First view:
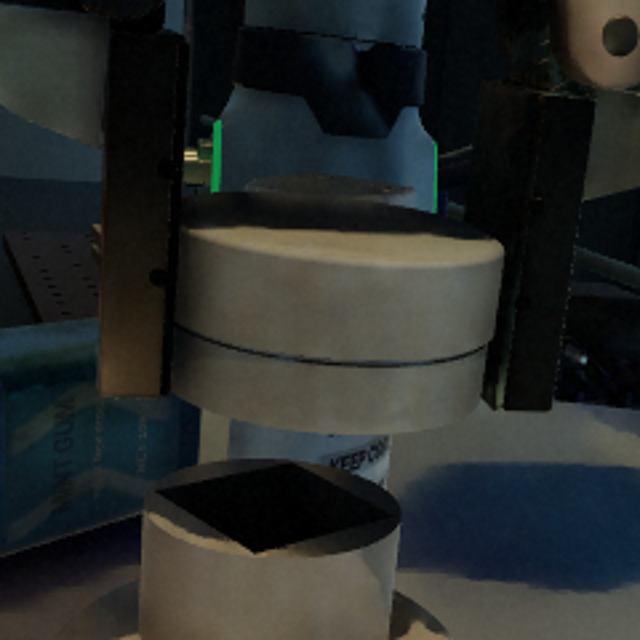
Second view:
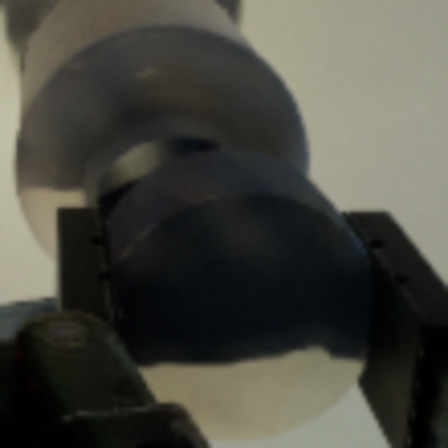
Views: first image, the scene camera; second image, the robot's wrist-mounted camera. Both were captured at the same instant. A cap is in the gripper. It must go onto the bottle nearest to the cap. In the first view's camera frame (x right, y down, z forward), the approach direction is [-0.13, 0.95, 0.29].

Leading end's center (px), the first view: x=323, y=378
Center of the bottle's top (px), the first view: x=275, y=503
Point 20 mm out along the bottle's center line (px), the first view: x=287, y=347
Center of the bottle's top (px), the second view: x=177, y=222
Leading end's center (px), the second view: x=219, y=262
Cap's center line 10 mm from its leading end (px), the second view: x=230, y=293
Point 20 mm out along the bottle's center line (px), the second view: x=193, y=274
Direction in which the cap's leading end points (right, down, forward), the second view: [0.00, -0.33, 0.95]
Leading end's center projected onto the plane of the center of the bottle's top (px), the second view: x=204, y=222
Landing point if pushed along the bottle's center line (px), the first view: x=312, y=502
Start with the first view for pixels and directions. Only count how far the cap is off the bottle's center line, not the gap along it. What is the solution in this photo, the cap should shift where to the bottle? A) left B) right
A
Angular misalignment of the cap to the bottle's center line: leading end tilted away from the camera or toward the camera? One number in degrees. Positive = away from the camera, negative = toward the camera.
1
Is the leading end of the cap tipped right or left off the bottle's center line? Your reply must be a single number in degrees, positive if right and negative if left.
0
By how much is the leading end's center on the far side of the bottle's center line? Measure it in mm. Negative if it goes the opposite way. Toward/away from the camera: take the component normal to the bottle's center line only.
1.0
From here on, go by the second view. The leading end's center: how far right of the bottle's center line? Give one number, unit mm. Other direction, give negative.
4.4
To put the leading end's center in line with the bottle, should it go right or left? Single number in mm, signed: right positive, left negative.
-4.4
